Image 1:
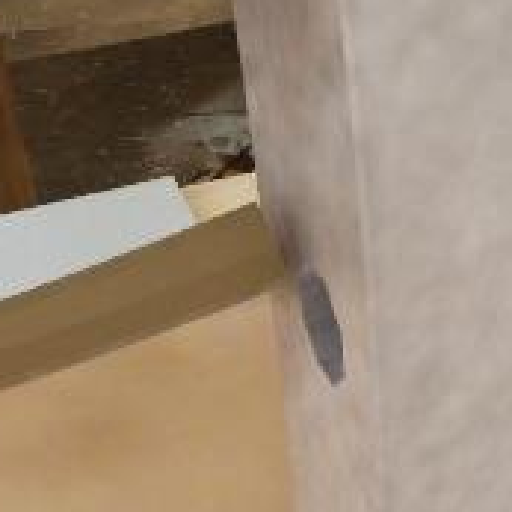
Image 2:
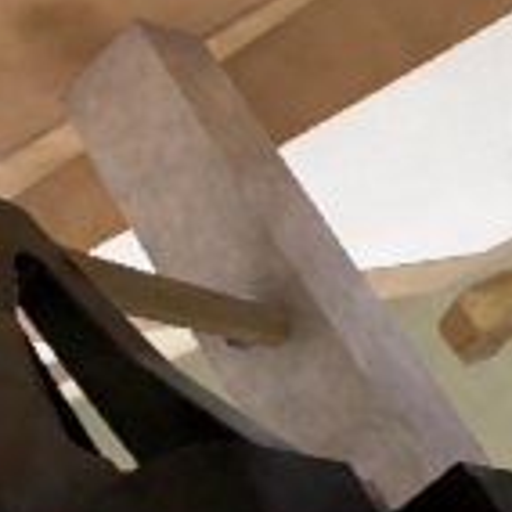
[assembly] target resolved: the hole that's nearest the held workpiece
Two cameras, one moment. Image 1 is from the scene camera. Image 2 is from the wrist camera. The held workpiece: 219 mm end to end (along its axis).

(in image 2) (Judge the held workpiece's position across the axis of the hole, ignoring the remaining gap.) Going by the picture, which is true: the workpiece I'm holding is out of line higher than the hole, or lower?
lower

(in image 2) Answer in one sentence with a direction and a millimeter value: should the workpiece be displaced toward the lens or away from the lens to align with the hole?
It should be displaced 9.7 mm away from the lens.

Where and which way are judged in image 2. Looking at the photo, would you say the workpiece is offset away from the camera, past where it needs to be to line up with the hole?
No

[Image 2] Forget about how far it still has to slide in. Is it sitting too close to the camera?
Yes

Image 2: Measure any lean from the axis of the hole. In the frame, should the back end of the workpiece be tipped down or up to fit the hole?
down

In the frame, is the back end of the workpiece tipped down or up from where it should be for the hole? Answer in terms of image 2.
up
